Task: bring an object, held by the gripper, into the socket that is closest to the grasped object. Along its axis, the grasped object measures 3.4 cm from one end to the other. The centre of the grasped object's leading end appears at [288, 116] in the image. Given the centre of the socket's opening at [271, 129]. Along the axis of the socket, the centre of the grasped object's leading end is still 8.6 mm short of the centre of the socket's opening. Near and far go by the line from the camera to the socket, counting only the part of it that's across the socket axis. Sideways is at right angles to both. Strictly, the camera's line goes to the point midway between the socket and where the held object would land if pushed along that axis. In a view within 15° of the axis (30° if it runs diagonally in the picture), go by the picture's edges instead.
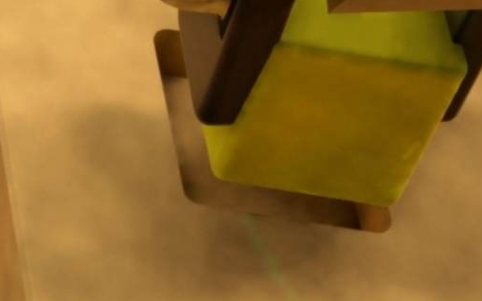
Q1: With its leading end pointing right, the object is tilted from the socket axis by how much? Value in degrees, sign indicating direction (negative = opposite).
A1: 1
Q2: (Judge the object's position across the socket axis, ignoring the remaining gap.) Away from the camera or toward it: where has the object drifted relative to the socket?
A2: Toward it
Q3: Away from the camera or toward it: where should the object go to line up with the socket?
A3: Away from it
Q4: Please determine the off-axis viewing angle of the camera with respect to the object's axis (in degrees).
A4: 39
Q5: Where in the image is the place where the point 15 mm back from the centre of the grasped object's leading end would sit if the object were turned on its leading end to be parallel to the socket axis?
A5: [317, 58]
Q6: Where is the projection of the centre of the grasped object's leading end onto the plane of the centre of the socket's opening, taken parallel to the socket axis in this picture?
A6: [272, 148]
